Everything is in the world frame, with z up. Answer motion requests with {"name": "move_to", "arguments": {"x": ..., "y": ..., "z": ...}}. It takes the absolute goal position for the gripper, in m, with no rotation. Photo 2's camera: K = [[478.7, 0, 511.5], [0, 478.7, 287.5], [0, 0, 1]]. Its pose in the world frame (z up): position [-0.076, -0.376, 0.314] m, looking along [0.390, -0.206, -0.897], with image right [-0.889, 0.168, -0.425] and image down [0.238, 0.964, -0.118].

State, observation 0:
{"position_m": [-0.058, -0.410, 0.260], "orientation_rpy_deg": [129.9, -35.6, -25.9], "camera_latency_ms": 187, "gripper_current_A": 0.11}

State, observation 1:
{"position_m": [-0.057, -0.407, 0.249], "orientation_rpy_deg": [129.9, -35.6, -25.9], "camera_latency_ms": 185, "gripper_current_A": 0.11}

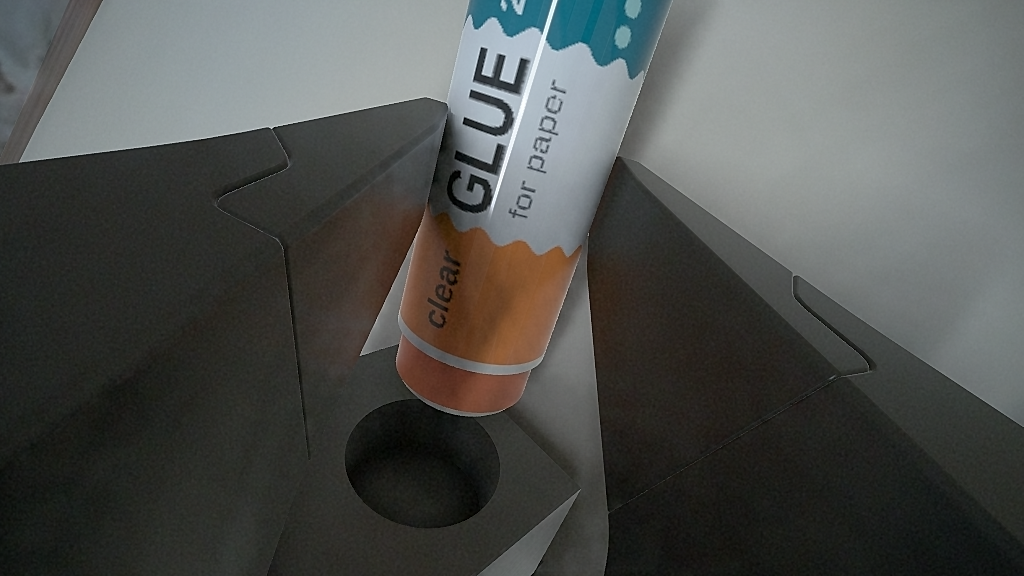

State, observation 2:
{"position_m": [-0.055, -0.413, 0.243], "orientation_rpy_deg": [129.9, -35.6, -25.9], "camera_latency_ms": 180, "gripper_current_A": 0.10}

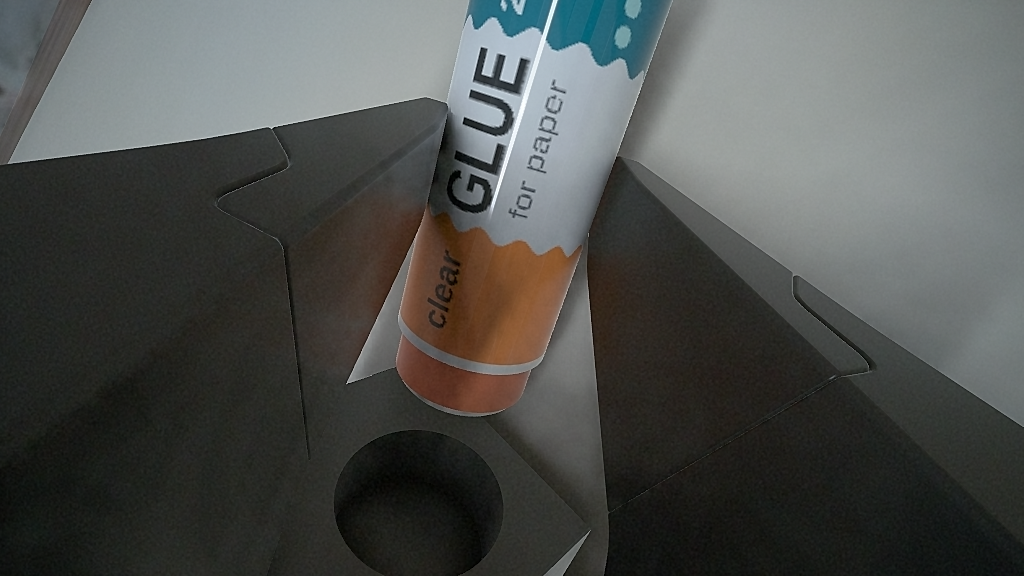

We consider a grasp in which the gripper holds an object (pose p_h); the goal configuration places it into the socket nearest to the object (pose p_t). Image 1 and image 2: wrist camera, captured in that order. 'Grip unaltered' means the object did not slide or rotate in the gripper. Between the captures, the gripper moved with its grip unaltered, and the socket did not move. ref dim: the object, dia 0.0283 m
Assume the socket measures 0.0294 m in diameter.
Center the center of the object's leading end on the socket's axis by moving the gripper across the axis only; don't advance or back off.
{"name": "move_to", "arguments": {"x": -0.058, "y": -0.402, "z": 0.257}}
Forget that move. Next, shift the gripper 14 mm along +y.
{"name": "move_to", "arguments": {"x": -0.055, "y": -0.399, "z": 0.243}}
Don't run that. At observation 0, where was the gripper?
[-0.058, -0.410, 0.260]
